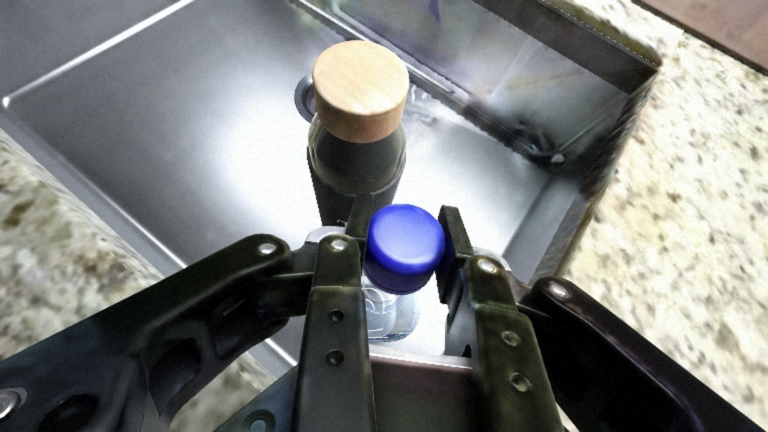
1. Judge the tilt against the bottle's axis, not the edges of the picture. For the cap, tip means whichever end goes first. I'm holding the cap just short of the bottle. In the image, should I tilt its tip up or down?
Up
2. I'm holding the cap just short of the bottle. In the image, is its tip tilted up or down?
Down
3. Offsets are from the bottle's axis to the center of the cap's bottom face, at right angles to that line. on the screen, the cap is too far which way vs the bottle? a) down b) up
b
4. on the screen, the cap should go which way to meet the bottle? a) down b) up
a
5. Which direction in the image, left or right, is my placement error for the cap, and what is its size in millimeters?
Right, 1 mm
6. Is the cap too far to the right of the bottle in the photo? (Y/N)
Y
